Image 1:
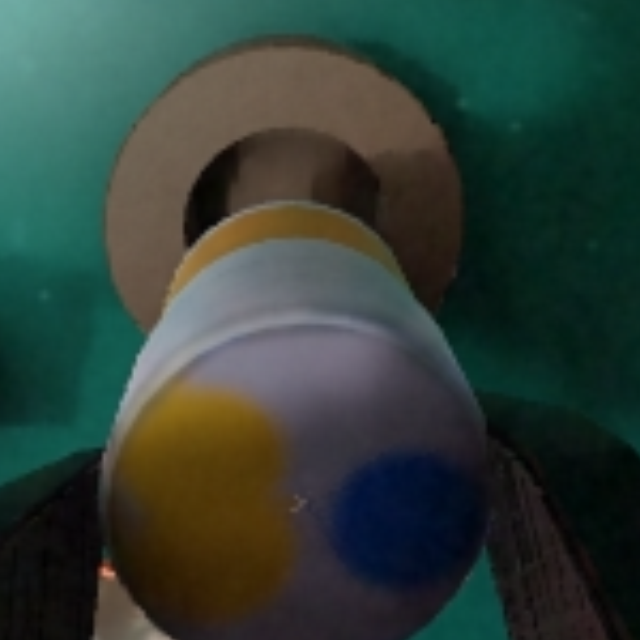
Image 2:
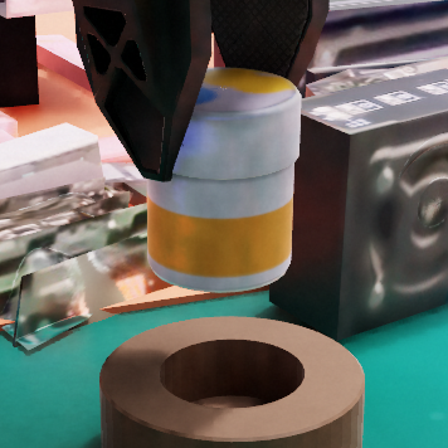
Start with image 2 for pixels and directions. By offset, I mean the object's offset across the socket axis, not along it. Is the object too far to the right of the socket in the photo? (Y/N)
N

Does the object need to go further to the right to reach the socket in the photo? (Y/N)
Y

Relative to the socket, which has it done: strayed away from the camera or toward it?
away

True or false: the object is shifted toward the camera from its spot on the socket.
False
